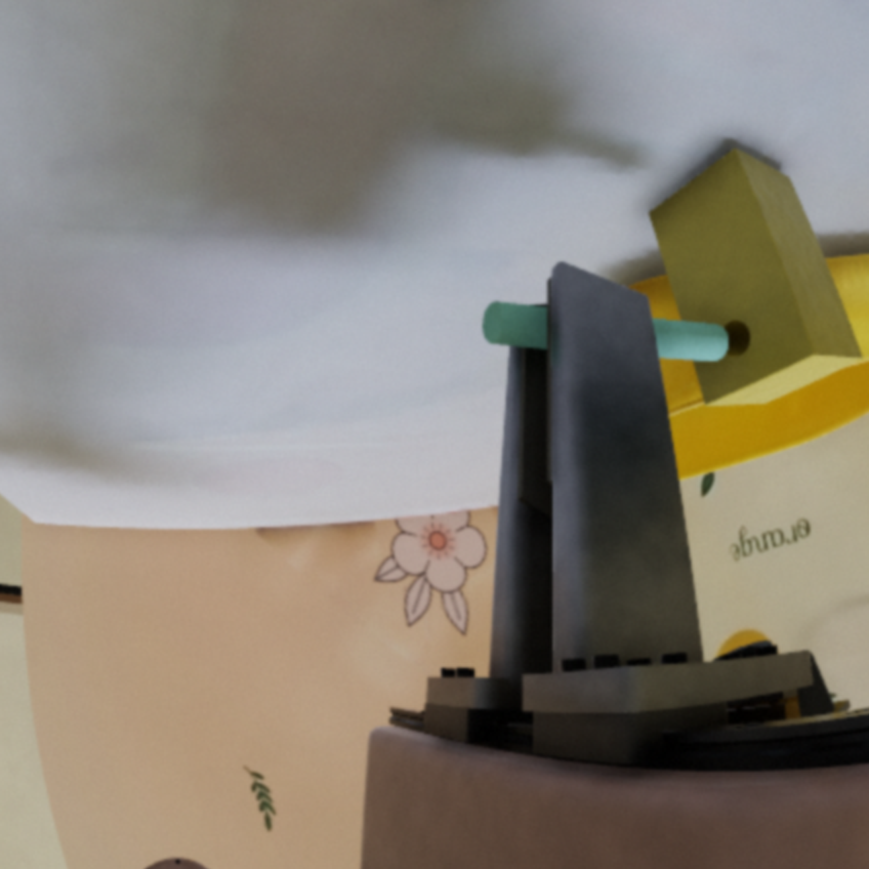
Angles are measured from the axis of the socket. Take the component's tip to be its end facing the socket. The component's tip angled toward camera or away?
toward
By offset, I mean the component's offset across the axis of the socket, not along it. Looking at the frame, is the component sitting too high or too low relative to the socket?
Too low
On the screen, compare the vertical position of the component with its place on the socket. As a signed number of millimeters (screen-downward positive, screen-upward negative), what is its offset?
+1.9 mm
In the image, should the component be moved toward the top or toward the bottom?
Top
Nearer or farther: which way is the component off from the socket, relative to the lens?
Nearer
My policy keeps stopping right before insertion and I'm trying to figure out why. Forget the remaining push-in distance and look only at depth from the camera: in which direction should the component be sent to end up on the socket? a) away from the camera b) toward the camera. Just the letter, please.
a
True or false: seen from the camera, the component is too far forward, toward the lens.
True
